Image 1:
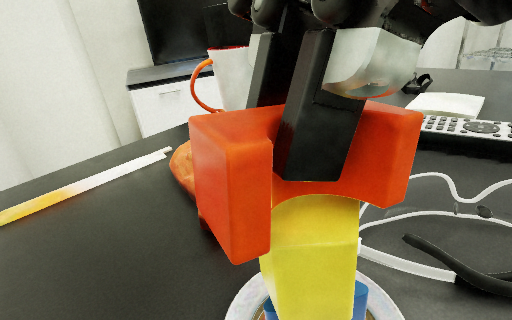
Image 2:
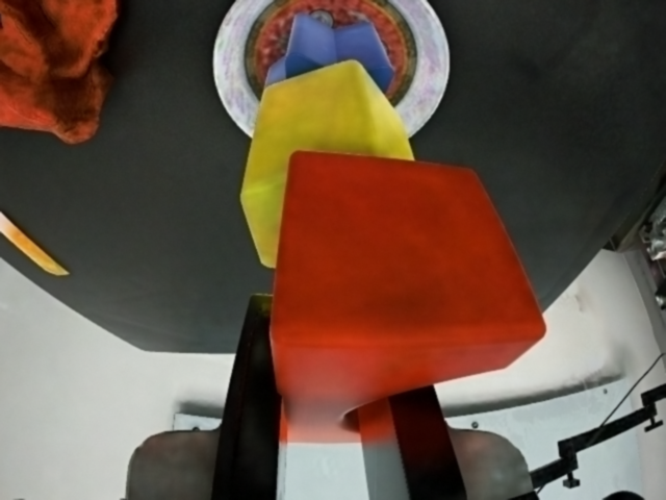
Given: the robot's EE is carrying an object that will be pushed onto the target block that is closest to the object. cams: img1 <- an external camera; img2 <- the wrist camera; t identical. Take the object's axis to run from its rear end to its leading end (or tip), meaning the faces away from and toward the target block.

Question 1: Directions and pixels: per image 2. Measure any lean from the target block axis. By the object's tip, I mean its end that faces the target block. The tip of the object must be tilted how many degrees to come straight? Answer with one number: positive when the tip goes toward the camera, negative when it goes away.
+8°
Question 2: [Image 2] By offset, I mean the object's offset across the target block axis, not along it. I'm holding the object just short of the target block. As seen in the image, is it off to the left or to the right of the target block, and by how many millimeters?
To the right, 3.9 mm
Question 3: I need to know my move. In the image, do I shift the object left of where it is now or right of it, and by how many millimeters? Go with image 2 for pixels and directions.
Left of it, 3.9 mm
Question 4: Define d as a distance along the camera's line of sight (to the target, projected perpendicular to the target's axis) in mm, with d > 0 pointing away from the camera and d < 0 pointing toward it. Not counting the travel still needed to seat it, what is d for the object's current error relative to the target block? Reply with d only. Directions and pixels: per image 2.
6.1
